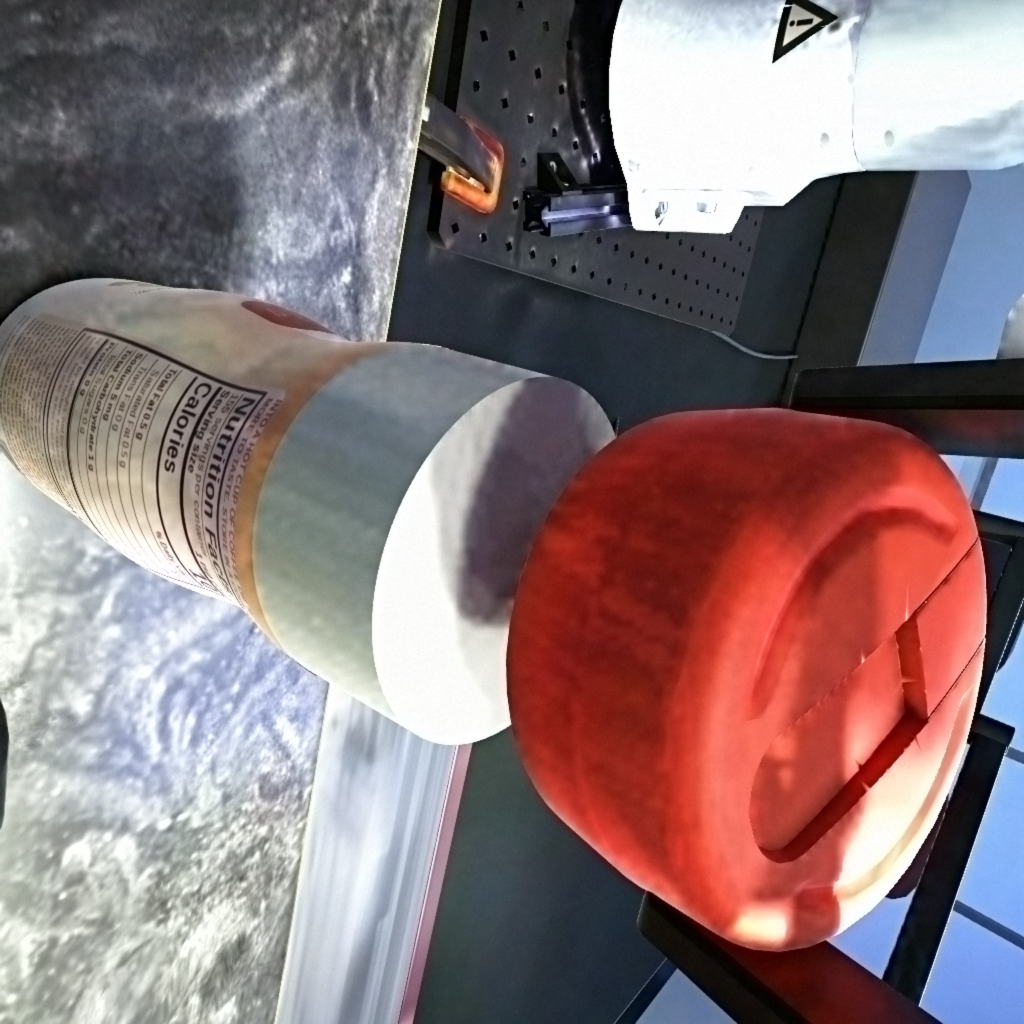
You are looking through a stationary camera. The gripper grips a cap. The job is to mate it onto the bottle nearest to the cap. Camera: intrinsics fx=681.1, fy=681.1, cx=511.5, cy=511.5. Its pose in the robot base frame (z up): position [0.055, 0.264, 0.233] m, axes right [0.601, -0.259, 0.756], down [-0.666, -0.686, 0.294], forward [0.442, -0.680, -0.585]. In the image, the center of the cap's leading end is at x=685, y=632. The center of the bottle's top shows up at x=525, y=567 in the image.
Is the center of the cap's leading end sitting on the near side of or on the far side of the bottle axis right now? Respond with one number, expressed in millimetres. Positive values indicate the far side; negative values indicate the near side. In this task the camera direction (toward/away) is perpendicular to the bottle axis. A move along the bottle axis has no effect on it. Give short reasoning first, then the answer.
Leading end at x=685, y=632, bottle at x=525, y=567
Gap along the axis ≈ 25.6 mm
Pushed straight on, it lands at x=564, y=579
Its miss has a component of 40.6 px to the far side
Scale that way ≈ 2.85 px/mm
Offset = 40.6 / 2.85 = 14.2 mm
Final answer: 14.2
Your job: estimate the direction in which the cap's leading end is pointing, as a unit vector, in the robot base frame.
[0.12, -0.32, -0.94]
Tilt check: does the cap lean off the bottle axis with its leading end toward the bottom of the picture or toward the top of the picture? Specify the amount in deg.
3 deg down
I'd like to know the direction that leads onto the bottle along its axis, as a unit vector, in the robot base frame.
[0.00, 0.00, -1.00]
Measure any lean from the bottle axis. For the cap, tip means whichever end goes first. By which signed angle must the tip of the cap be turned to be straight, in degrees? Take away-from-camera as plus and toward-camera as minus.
-20°
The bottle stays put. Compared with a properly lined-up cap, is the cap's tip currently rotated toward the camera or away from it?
The tip is rotated 20° away from the camera.
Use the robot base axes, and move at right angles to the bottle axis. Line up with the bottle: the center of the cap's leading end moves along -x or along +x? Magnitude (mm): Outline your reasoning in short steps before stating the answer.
Move toward the bottom of the picture ≈ 0.8 mm, along [-0.88, -0.48, 0.00]
Move to the far side ≈ -14.2 mm, along [0.48, -0.88, 0.00]
x: 0.8 × -0.88 + -14.2 × 0.48 = -7.5 mm
Final answer: 7.5 mm -x
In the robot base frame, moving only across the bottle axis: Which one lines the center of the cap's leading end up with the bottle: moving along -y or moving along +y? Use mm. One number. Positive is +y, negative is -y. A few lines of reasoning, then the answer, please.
Move toward the bottom of the picture ≈ 0.8 mm, along [-0.88, -0.48, 0.00]
Move to the far side ≈ -14.2 mm, along [0.48, -0.88, 0.00]
y: 0.8 × -0.48 + -14.2 × -0.88 = 12.1 mm
Final answer: 12.1
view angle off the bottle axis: 57 deg
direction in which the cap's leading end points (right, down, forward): [-0.56, -0.13, 0.82]
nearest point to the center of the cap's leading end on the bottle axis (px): x=654, y=624
